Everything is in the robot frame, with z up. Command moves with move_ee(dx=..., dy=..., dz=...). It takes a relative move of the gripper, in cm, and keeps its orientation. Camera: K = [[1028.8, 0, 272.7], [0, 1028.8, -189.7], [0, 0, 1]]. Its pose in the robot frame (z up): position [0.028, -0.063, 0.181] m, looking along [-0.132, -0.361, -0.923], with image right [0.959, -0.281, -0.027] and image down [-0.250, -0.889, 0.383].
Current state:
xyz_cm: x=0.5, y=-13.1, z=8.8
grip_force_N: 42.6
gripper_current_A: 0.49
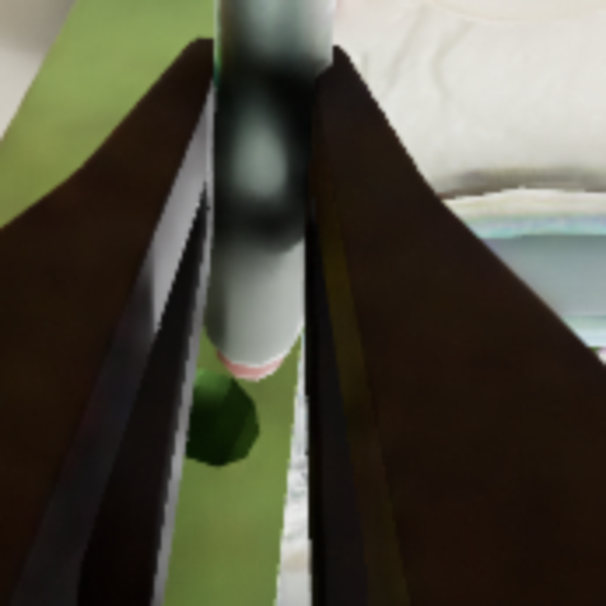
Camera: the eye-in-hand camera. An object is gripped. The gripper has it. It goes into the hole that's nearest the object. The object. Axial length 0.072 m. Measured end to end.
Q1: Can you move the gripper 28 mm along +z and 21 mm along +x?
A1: move_ee(dx=2.1, dy=0.0, dz=2.8)
